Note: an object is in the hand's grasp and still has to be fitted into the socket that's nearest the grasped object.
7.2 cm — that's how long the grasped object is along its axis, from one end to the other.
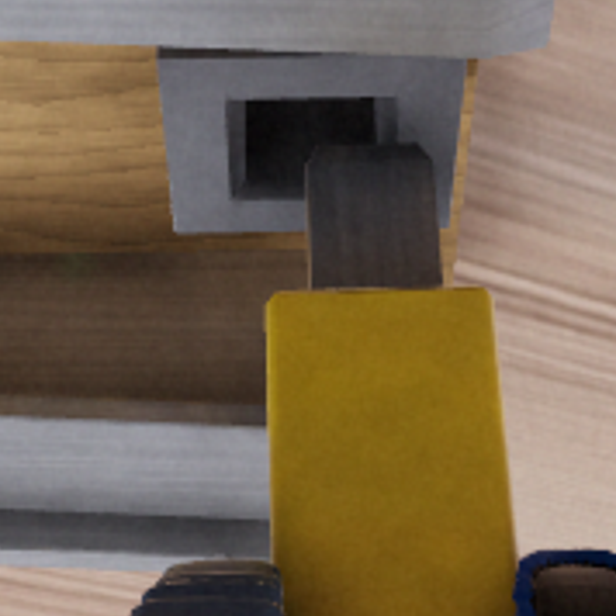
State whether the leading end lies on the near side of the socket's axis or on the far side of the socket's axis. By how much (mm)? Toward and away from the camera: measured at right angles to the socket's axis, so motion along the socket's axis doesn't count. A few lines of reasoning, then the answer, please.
Leading end at (366,171), socket at (312,150)
Gap along the axis ≈ 0.3 mm
Pushed straight in, it lands at (366,169)
Its miss has a component of 20.8 px to the far side
Scale that way ≈ 6.14 px/mm
Offset = 20.8 / 6.14 = 3.4 mm
Answer: 3.4 mm to the far side

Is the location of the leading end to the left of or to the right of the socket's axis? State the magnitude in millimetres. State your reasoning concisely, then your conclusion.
Leading end at (366,171), socket at (312,150)
Gap along the axis ≈ 0.3 mm
Pushed straight in, it lands at (366,169)
Its miss has a component of 53.7 px right
Scale that way ≈ 10.37 px/mm
Offset = 53.7 / 10.37 = 5.2 mm
Answer: 5.2 mm right
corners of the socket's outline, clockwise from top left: (230,103), (393,100), (388,194), (236,197)
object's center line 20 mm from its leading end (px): (377,351)
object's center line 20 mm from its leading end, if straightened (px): (375,349)
